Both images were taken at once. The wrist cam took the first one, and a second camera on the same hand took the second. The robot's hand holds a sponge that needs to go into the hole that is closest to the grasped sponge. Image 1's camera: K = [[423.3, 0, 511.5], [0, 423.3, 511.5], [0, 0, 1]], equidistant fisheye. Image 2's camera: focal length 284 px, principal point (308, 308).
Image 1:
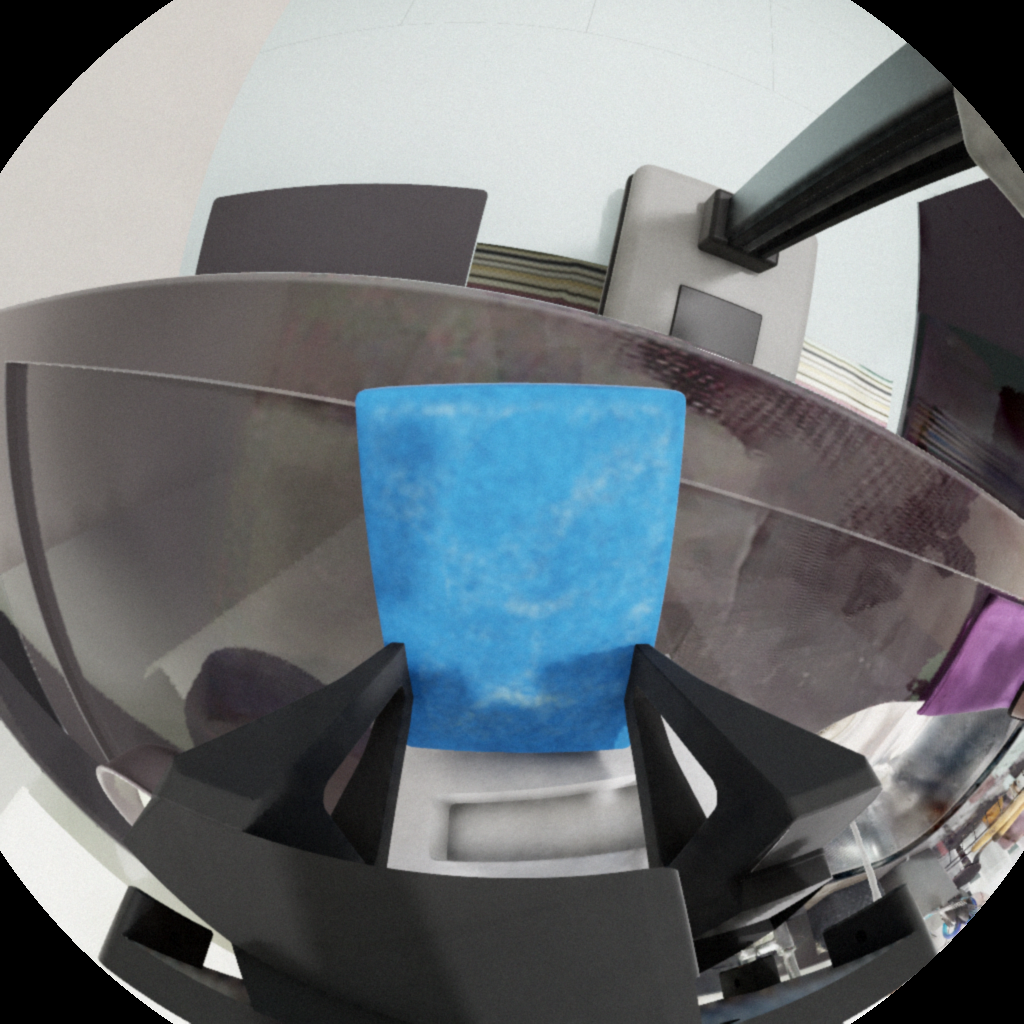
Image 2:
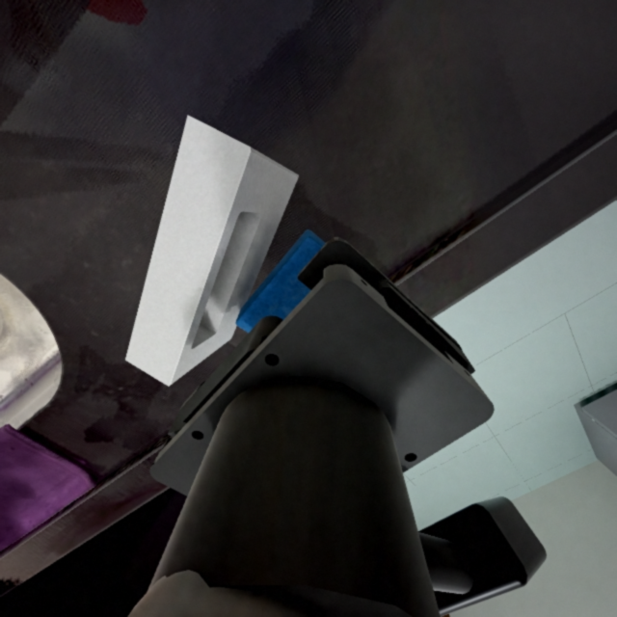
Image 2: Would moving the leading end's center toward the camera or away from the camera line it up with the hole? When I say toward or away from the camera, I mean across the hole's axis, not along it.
Toward

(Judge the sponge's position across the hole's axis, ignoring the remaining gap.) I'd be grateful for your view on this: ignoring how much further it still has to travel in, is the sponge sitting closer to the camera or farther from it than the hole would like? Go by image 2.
farther

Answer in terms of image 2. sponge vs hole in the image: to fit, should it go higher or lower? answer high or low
low

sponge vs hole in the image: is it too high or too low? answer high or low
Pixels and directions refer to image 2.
high

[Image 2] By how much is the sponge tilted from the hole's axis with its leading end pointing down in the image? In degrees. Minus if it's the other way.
-7

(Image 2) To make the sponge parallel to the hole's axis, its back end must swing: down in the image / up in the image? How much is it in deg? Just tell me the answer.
Up, 7°

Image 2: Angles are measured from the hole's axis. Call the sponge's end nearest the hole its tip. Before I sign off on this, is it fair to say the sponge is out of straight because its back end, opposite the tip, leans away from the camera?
Yes

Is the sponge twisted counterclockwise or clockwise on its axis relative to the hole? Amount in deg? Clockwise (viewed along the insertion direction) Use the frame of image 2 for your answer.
Counterclockwise, 1°

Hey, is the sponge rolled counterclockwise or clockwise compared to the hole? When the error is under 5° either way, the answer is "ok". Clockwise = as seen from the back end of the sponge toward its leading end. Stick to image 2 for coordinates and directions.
ok
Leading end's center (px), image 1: (518, 732)
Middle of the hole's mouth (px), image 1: (541, 823)
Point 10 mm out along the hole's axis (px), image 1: (534, 818)
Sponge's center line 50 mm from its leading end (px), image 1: (519, 607)
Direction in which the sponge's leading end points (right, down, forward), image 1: [0.00, 0.95, 0.32]
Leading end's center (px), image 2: (269, 276)
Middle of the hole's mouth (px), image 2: (226, 283)
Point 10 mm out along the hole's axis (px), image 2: (242, 292)
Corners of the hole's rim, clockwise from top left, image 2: (239, 211), (263, 213), (216, 333), (190, 350)
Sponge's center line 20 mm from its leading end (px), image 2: (295, 295)
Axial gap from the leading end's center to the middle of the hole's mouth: 11.8 mm
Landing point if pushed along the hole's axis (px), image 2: (253, 267)
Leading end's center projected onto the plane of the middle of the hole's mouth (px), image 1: (526, 743)
